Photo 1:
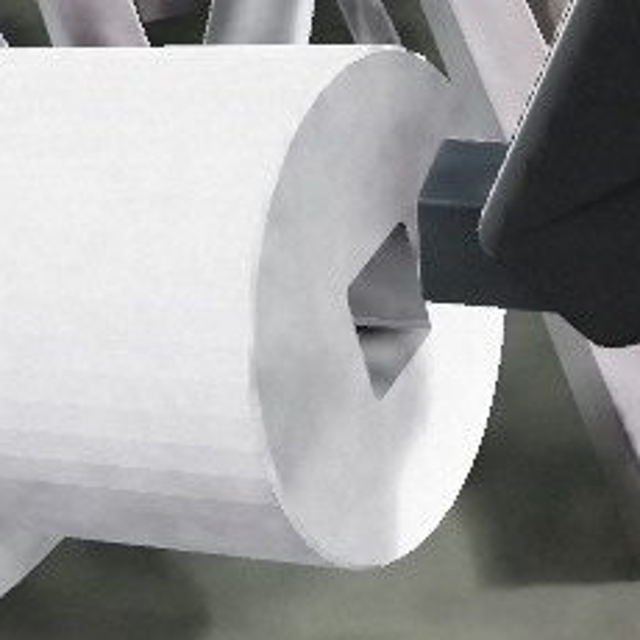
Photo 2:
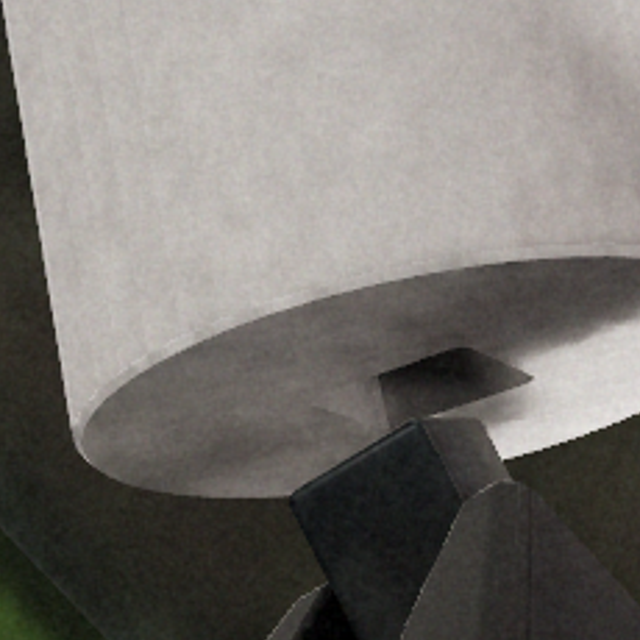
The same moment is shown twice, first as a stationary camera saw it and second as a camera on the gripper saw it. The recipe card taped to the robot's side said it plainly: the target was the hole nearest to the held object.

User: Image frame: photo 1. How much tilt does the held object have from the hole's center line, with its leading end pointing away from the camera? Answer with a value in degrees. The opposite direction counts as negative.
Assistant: -16

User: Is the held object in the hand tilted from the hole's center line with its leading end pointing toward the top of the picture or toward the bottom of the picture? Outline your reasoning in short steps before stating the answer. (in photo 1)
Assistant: Leading end at [429, 219]
10 mm back along its center line: [553, 228]
If it were straight, that would be at [542, 223]
The difference has a component of 4.8 px toward the bottom of the picture
At about 12.89 px/mm, that's 4.8 / 12.89 = 0.4 mm
Its tail end leans asin(0.4 / 10) = 2° that way, so its leading end points toward the top of the picture
=> up

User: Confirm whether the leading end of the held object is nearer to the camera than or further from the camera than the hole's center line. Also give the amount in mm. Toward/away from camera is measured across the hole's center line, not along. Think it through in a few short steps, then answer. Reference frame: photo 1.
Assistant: Photo 1: leading end at [429, 219], hole at [390, 311]
Photo 2: leading end at [382, 452], hole at [423, 390]
Let g be the gap along the axis, d the offset away from photo 1's camera, and s the offset downward in photo 1
s ≈ -7.5 mm
In photo 1 it looks 2.7 mm out along the axis: 0.88 g + 0.48 d + 0.01 s = 2.7
In photo 2 it looks -3.1 mm across the axis (right is positive): 0.98 d - 0.18 s = -3.1
Solving: g = 5.6 mm, d = -4.5 mm
=> 4.5 mm nearer

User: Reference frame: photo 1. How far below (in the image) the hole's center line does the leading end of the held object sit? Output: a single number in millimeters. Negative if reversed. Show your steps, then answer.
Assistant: Leading end at [429, 219], hole at [390, 311]
Gap along the axis ≈ 5.7 mm
Pushed straight in, it lands at [367, 217]
Its miss has a component of 92.3 px toward the top of the picture
Scale that way ≈ 12.27 px/mm
Offset = 92.3 / 12.27 = 7.5 mm
=> -7.5

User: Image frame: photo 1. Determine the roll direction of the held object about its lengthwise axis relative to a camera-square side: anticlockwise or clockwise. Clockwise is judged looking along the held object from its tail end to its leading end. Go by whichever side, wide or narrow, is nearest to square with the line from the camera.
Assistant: anticlockwise
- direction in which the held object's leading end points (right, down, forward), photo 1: [-0.96, -0.11, 0.26]
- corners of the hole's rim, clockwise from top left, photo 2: [301, 401], [463, 344], [540, 379], [387, 431]
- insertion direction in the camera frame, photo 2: [-0.20, -0.93, 0.30]
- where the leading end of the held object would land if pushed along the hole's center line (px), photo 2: [363, 361]
